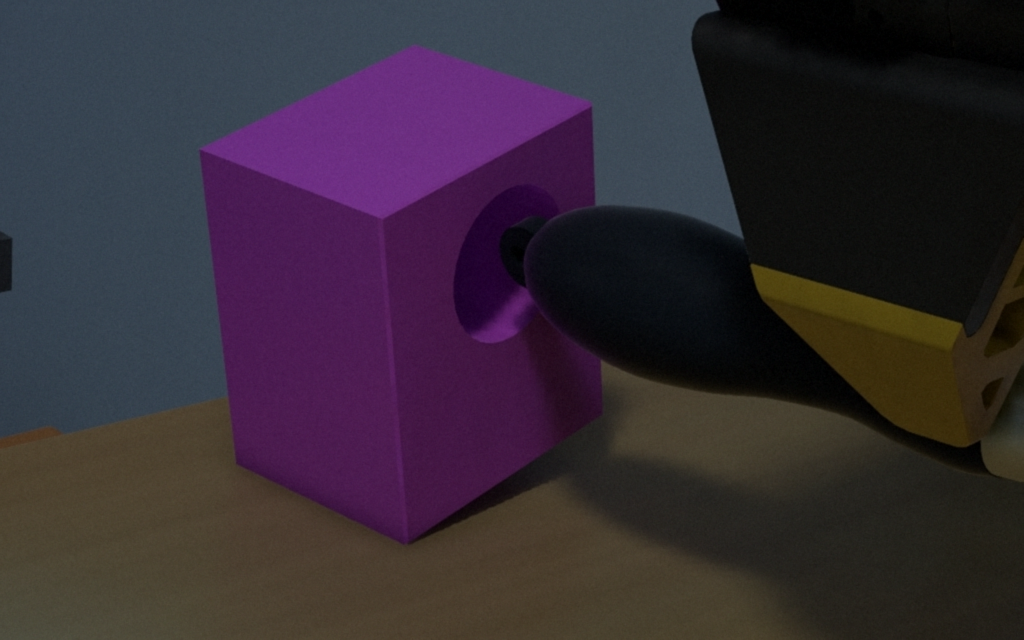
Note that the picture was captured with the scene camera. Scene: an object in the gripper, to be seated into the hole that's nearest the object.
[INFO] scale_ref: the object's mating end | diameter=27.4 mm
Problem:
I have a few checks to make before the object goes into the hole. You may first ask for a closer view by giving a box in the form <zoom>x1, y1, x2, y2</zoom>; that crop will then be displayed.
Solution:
<zoom>340, 20, 790, 470</zoom>
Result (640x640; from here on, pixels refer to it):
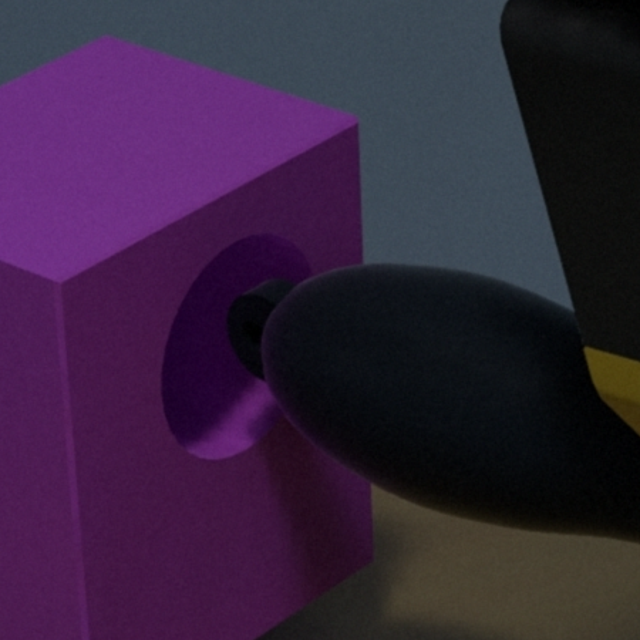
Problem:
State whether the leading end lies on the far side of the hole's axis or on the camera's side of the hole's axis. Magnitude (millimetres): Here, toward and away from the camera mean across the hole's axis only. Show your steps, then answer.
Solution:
Leading end at (240, 319), hole at (241, 347)
Gap along the axis ≈ 0.7 mm
Pushed straight in, it lands at (236, 317)
Its miss has a component of 14.8 px towards the camera
Scale that way ≈ 4.84 px/mm
Offset = 14.8 / 4.84 = 3.1 mm
Answer: Camera's side, 3.1 mm
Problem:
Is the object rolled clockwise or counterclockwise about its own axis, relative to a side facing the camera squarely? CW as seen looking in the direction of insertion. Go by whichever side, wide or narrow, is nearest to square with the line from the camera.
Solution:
Counterclockwise
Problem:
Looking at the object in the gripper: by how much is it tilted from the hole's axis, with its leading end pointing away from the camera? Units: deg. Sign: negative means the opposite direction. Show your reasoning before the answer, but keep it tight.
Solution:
If it were straight, the object would be seen about 53° from end-on
It's seen about 51° from end-on
Its back end leans 53 - 51 = 2° towards the camera, so its leading end points away from the camera
Answer: 2
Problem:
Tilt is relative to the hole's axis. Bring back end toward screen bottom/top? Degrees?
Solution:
Toward screen bottom, 2°
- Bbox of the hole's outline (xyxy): [161, 234, 317, 458]
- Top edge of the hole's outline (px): (282, 236)
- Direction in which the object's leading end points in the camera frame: [-0.74, -0.26, 0.62]
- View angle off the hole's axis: 53°
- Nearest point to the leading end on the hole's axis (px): (245, 348)
